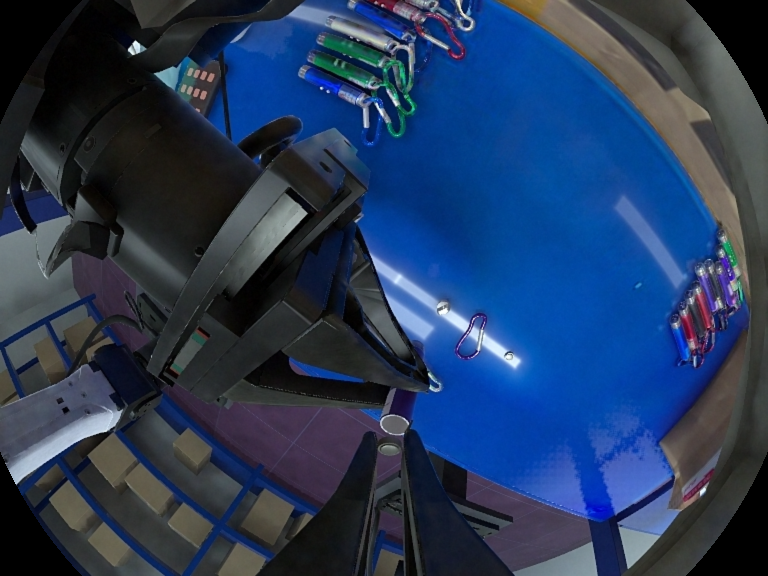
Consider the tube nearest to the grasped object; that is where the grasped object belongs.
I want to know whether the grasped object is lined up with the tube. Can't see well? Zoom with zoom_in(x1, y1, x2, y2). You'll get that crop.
zoom_in(340, 370, 440, 470)
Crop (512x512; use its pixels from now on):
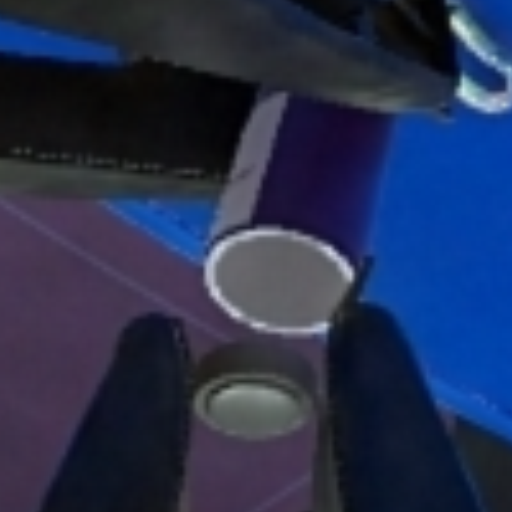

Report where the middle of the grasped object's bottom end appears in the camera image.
[254, 373]

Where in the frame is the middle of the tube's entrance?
[281, 282]

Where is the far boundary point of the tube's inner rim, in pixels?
[269, 324]

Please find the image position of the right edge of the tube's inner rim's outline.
[348, 299]

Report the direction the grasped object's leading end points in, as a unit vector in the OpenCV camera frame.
[0.04, -0.38, 0.92]

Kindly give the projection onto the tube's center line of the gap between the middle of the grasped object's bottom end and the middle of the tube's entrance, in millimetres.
12 mm

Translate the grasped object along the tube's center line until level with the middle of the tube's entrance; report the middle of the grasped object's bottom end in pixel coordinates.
[286, 264]

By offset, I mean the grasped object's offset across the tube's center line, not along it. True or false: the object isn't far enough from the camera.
True

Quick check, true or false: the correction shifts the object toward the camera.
False

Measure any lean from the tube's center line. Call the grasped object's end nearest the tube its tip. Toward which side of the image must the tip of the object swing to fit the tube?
Right

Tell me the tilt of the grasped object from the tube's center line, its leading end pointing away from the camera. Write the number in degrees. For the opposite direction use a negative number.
-1
